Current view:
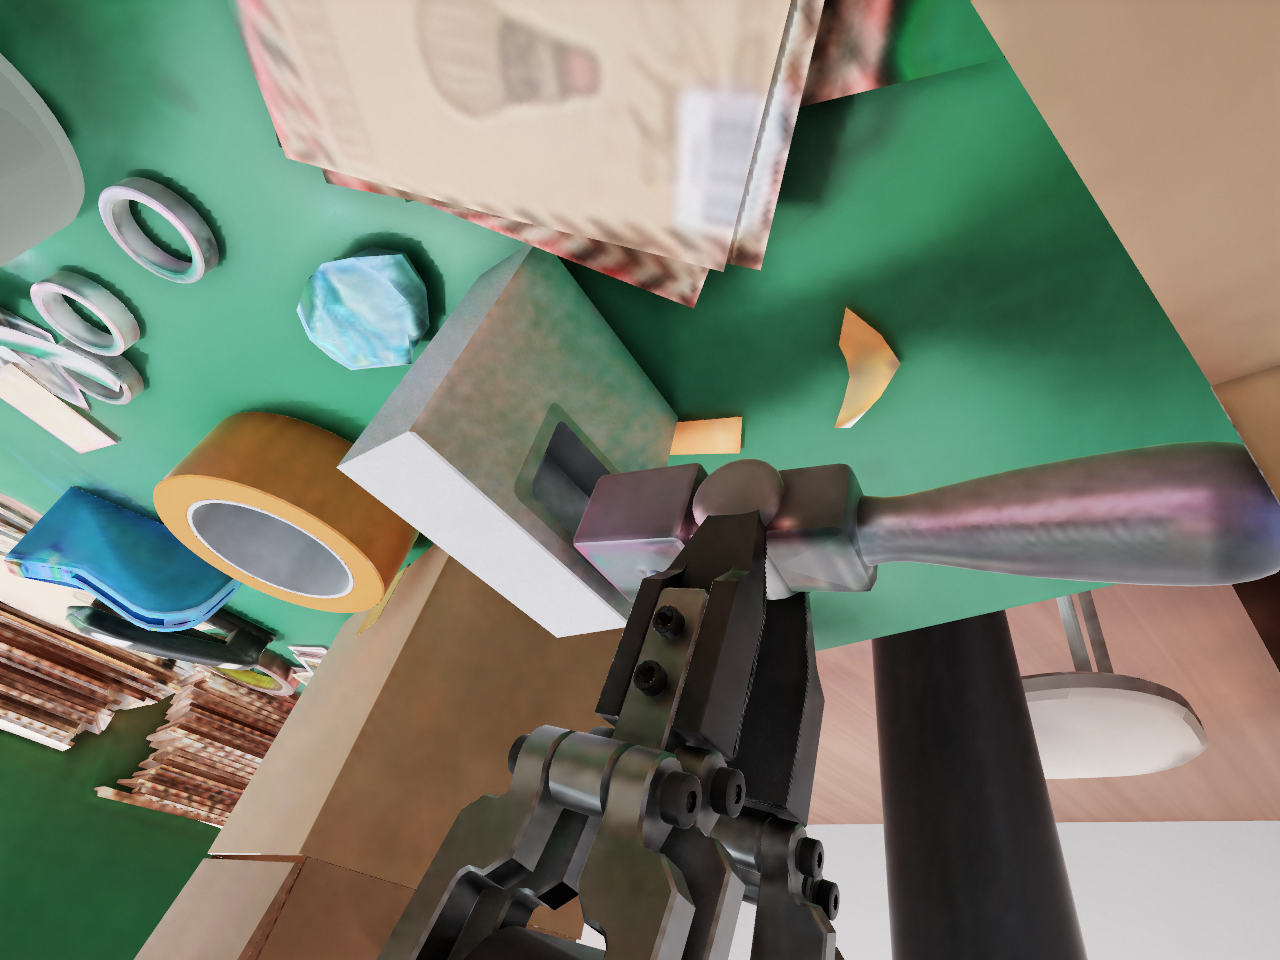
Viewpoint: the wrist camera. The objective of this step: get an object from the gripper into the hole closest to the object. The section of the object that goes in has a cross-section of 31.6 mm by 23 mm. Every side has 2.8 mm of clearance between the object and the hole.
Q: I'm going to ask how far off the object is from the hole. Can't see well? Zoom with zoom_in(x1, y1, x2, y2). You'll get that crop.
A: zoom_in(350, 230, 1080, 960)
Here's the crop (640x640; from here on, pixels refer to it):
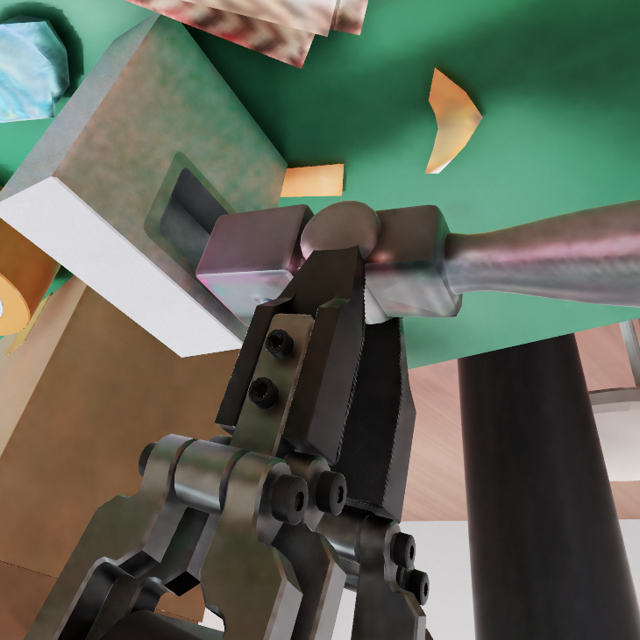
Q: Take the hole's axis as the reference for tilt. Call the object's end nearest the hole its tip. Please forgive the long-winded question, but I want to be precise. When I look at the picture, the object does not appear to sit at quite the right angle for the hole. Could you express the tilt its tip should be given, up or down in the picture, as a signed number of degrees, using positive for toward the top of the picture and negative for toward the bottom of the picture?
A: -9°
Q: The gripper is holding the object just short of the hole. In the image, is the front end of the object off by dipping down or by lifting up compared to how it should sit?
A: up
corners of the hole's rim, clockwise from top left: (184, 164), (248, 235), (230, 301), (155, 230)
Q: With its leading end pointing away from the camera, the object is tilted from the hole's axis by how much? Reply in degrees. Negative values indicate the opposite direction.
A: 2
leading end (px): (231, 272)
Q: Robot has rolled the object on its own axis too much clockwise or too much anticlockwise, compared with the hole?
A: anticlockwise
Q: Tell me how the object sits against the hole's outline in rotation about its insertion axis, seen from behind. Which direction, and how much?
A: Counterclockwise, 2 degrees
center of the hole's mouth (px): (207, 233)
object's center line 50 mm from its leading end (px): (385, 263)
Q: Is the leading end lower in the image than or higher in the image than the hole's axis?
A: lower
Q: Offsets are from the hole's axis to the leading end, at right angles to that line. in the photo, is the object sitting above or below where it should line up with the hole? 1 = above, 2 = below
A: 2
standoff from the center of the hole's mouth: 0.56 cm
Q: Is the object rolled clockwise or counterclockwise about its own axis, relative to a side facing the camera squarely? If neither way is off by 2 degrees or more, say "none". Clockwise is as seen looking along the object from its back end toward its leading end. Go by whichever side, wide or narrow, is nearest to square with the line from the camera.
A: clockwise
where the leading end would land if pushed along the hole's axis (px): (218, 276)
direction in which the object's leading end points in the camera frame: [-0.83, 0.10, 0.55]
